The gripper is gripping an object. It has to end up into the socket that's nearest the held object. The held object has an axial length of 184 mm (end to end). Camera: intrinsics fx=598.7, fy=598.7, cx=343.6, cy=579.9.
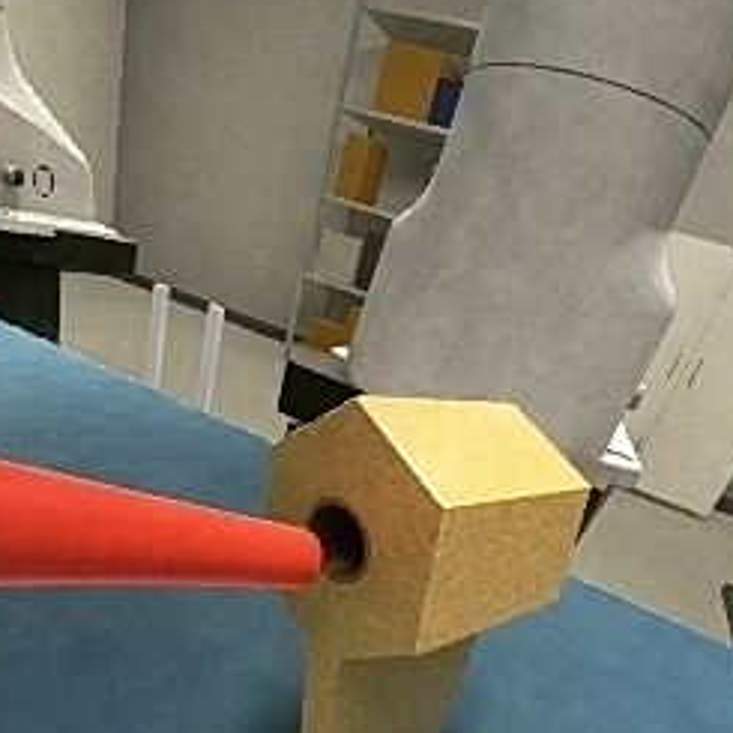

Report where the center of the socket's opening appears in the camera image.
[336, 541]
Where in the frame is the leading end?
[299, 558]
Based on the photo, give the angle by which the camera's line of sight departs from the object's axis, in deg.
43 degrees
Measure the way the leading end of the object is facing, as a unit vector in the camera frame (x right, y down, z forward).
[0.62, 0.06, 0.78]
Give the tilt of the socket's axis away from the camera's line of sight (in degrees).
48 degrees
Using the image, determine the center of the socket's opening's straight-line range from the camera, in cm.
8.3 cm
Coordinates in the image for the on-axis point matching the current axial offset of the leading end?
[302, 546]
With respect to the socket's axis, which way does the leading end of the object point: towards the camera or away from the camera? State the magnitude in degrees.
Away, 10 degrees
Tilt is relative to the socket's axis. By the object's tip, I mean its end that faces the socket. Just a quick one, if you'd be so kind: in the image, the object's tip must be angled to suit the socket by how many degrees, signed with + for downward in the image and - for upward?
-12°
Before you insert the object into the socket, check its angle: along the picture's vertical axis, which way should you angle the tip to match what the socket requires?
Up
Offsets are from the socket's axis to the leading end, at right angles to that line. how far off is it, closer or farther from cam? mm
farther, 1.0 mm
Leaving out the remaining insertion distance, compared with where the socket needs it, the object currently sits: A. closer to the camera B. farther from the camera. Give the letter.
B
